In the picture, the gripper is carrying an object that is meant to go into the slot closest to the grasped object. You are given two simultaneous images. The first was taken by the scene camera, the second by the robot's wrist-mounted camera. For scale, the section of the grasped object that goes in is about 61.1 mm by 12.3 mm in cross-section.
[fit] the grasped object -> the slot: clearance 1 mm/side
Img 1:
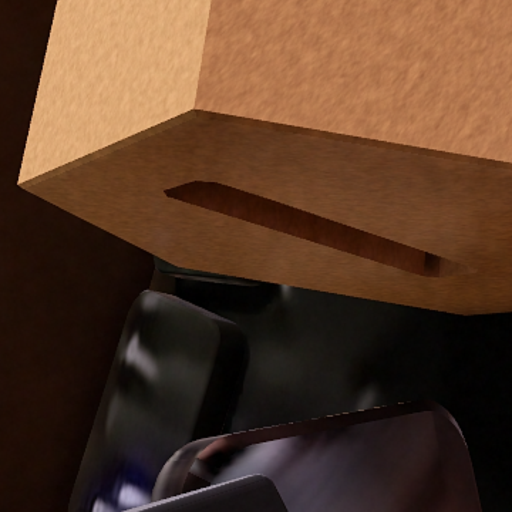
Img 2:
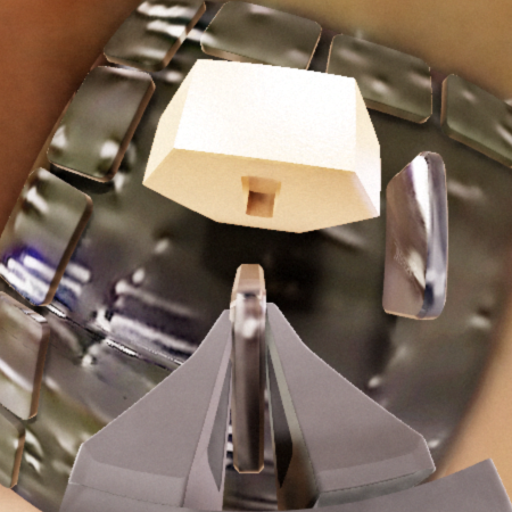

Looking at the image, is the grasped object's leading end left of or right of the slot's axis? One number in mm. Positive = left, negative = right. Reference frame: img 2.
+0.2

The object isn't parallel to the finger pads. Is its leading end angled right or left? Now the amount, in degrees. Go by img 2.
left, 0.4°

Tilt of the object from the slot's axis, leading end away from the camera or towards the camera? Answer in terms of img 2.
towards

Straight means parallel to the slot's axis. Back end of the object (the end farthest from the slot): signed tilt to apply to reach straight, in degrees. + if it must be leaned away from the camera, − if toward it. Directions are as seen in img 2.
-14.4°

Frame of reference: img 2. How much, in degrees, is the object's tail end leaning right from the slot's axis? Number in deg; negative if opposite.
+7.8

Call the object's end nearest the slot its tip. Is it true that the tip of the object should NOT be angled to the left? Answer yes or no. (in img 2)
yes

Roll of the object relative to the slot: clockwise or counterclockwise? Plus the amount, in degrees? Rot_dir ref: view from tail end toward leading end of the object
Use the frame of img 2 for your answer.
clockwise, 0.9°
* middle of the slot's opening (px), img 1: (335, 236)
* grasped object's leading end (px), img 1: (317, 417)
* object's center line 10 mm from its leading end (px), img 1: (328, 480)
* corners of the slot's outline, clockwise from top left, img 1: (155, 192), (205, 177), (485, 271), (430, 278)
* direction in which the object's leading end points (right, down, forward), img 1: [-0.18, -0.96, 0.22]
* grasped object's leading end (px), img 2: (249, 273)
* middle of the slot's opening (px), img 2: (260, 201)
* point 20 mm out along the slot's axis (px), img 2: (253, 248)
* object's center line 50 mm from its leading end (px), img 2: (250, 378)
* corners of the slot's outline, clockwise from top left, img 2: (240, 174), (283, 180), (272, 218), (245, 215)
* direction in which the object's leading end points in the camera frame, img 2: [0.00, -1.00, 0.05]
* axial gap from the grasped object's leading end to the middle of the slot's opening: 30.5 mm
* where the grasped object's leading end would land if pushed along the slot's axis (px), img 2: (259, 201)
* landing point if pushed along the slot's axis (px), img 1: (336, 236)
